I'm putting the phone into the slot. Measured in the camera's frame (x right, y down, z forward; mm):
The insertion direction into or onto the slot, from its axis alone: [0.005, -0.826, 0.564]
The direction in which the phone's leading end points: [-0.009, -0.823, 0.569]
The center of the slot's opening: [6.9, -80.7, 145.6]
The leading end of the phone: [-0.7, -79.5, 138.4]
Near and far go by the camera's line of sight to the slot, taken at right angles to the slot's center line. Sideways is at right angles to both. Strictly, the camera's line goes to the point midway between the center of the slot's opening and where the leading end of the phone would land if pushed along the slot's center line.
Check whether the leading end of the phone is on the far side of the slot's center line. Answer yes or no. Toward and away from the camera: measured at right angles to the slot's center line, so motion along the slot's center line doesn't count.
No
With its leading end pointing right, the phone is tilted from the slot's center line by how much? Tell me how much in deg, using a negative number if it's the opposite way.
-1
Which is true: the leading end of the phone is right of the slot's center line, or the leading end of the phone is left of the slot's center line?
Left
